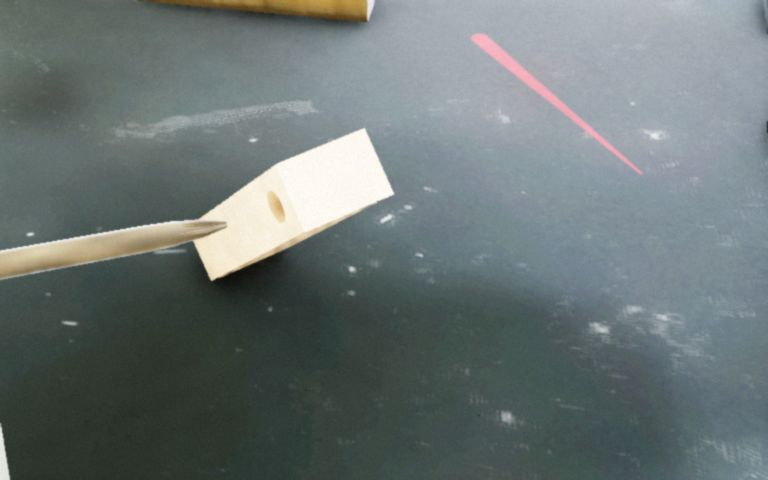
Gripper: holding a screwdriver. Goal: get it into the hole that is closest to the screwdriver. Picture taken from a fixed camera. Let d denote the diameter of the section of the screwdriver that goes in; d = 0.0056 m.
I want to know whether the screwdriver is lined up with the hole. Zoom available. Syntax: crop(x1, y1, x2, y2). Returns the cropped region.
crop(140, 150, 380, 390)
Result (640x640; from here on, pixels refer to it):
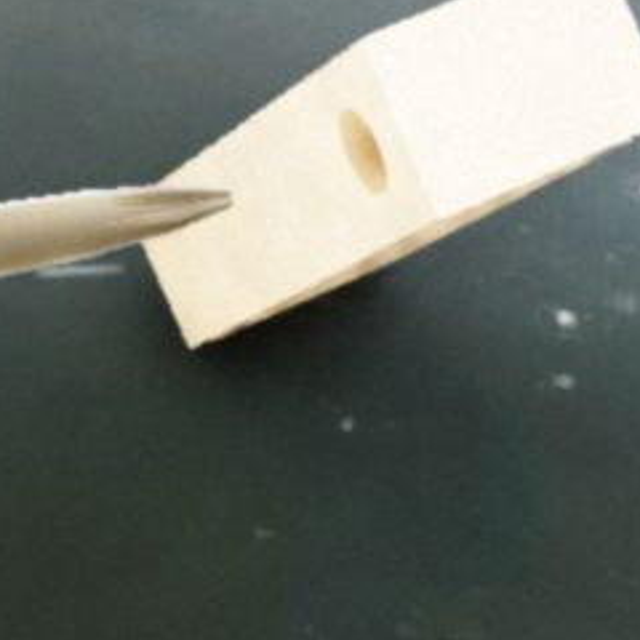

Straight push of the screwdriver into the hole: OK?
Not yet. Swing the screwdriver's back end 12° down in the image, pivoting on its leading end. Then guide it straight in.
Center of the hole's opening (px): [363, 152]
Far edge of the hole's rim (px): [347, 158]
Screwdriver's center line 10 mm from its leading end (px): [122, 217]
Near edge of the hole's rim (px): [378, 145]
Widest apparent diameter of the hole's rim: 95 px
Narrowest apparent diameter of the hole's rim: 33 px
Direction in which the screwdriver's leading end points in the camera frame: [0.88, -0.17, 0.44]
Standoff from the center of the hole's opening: 12.7 mm
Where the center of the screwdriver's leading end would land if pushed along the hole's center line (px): [359, 144]
